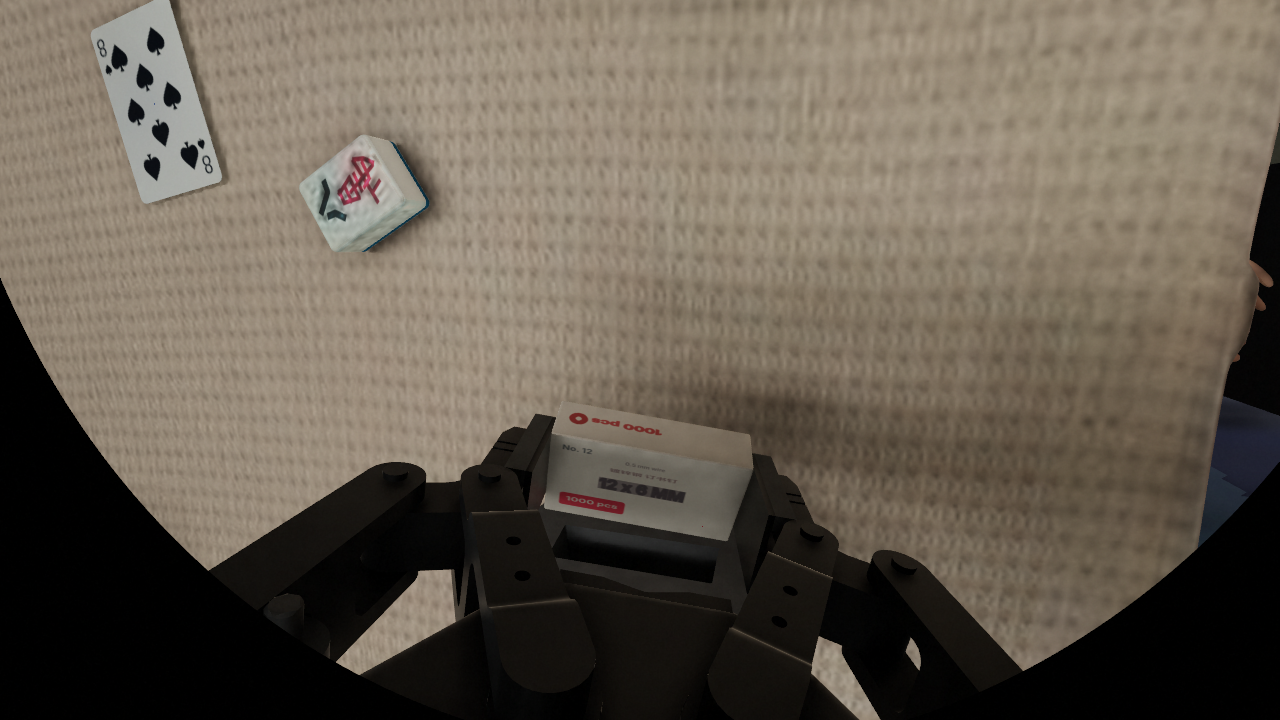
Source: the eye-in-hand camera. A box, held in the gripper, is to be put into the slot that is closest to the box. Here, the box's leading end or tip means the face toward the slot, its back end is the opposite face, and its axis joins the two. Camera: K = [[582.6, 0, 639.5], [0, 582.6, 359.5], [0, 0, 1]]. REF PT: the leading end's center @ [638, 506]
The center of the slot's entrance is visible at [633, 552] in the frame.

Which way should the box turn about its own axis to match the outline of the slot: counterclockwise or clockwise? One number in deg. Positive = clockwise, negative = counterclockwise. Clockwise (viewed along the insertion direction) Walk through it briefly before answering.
Across its leading end, its midline runs from [549, 490] to [726, 522]
Matched to the slot, that would run from [553, 479] to [725, 535]
So it's rolled about 10° counterclockwise
Final answer: 10
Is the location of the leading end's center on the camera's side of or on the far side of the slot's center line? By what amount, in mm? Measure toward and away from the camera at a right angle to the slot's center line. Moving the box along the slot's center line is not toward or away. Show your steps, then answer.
Leading end at [638, 506], slot at [633, 552]
Gap along the axis ≈ 27.6 mm
Pushed straight in, it lands at [641, 574]
Its miss has a component of 23.0 px towards the camera
Scale that way ≈ 2.2 px/mm
Offset = 23.0 / 2.2 = 10.5 mm
Final answer: 10.5 mm to the camera's side
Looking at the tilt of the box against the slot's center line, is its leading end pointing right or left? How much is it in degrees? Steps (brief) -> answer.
Leading end at [638, 506]
20 mm back along its center line: [648, 459]
If it were straight, that would be at [635, 451]
The difference has a component of 13.1 px right
At about 3.46 px/mm, that's 13.1 / 3.46 = 3.8 mm
Its back end leans asin(3.8 / 20) = 11° that way, so its leading end points left
Final answer: 11° left
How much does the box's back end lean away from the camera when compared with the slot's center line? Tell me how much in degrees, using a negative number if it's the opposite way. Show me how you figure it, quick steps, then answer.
Leading end at [638, 506]
20 mm back along its center line: [648, 459]
If it were straight, that would be at [635, 451]
The difference has a component of 6.6 px towards the camera
At about 1.97 px/mm, that's 6.6 / 1.97 = 3.4 mm
Its back end leans asin(3.4 / 20) = 10° that way, so its leading end points away from the camera
Final answer: -10
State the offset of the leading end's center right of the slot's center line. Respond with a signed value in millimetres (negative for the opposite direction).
2.4
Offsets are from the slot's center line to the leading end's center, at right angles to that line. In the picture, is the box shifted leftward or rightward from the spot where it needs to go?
It's shifted rightward.
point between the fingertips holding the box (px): [646, 468]
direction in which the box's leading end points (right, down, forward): [-0.15, 0.82, 0.55]
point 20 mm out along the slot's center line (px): [630, 505]
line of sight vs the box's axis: 42°
